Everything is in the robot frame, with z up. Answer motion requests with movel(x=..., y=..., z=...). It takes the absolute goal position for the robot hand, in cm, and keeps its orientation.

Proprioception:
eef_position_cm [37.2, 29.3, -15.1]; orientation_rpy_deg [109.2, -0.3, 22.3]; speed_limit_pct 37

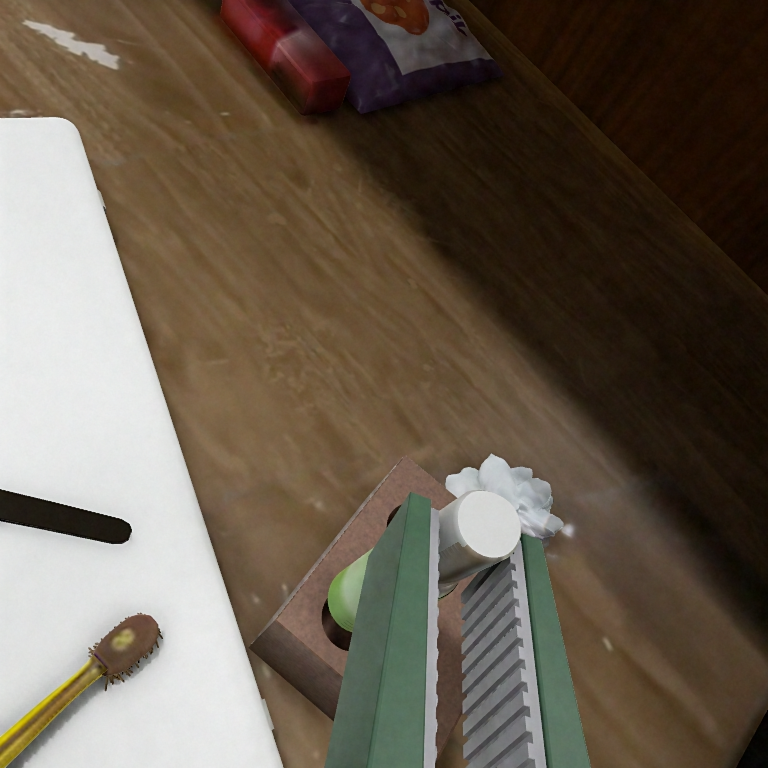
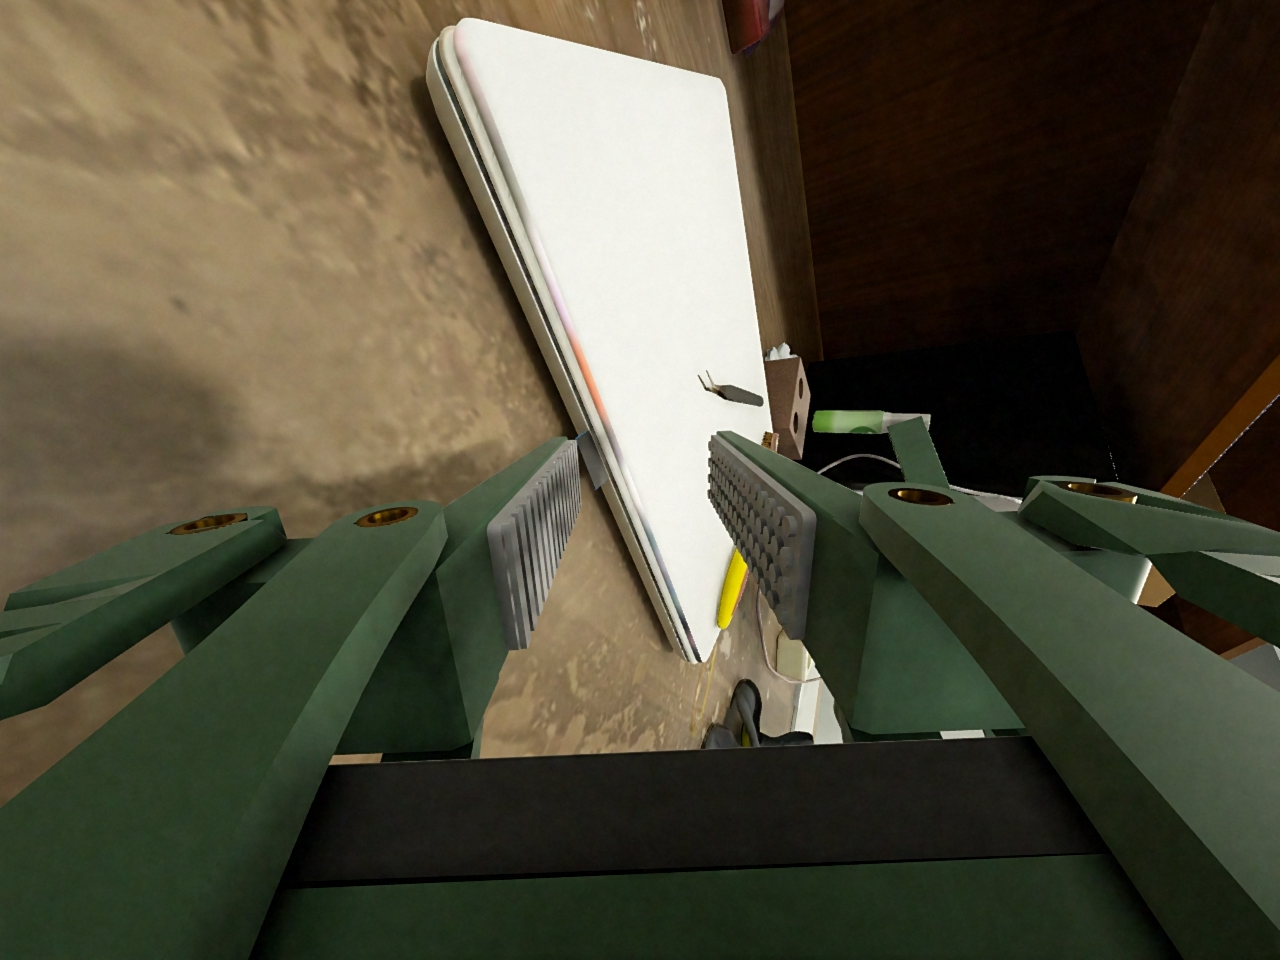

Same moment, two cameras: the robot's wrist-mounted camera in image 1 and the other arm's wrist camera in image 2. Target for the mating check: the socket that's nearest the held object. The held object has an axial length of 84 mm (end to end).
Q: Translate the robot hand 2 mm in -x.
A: movel(x=37.0, y=29.3, z=-15.1)
